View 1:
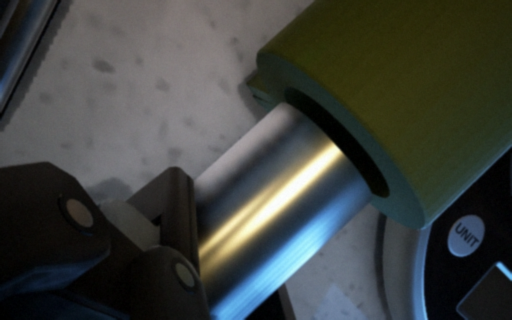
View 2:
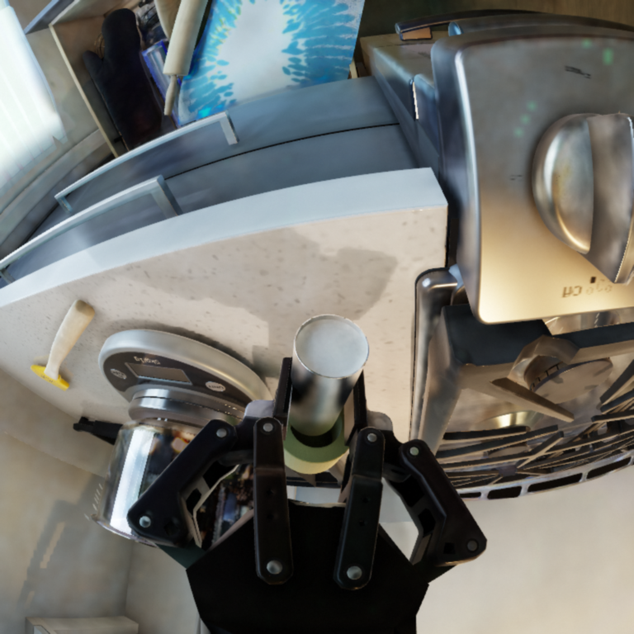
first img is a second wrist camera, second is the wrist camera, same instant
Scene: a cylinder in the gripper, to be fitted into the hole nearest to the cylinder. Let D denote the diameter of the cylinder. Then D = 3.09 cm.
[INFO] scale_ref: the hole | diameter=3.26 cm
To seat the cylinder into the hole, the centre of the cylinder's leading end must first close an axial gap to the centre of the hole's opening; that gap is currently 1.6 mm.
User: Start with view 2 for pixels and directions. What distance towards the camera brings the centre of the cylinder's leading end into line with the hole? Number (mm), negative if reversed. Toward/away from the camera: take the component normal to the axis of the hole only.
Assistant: 4.9
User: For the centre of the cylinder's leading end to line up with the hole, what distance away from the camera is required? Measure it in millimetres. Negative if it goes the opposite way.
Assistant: -4.9
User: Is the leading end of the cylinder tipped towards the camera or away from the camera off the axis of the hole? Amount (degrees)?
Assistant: 0°
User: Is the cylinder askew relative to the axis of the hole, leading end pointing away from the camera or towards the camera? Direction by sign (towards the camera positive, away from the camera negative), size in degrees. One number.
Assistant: 0
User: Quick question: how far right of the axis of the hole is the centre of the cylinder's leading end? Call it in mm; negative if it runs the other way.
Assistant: -4.4
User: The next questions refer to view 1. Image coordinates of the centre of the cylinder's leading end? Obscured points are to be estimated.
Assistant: [324, 151]
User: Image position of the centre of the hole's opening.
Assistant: [334, 143]
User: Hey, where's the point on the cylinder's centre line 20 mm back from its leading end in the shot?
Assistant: [261, 209]
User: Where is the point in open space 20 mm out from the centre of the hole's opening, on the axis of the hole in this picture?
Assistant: [267, 204]
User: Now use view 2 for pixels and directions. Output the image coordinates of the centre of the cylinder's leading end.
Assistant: [312, 412]
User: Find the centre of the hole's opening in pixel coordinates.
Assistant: [316, 422]
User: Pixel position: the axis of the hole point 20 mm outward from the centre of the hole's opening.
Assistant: [320, 411]
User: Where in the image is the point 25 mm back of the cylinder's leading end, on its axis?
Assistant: [316, 396]
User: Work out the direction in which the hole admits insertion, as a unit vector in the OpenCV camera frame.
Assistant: [-0.12, 0.60, 0.79]
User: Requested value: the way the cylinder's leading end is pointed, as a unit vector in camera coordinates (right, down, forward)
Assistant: [-0.12, 0.60, 0.79]
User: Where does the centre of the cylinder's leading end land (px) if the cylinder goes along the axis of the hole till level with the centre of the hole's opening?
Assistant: [311, 413]
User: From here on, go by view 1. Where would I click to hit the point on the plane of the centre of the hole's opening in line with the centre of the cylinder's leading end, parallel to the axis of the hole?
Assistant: [329, 147]
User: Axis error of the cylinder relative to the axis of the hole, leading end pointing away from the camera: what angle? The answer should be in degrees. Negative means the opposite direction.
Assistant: 0
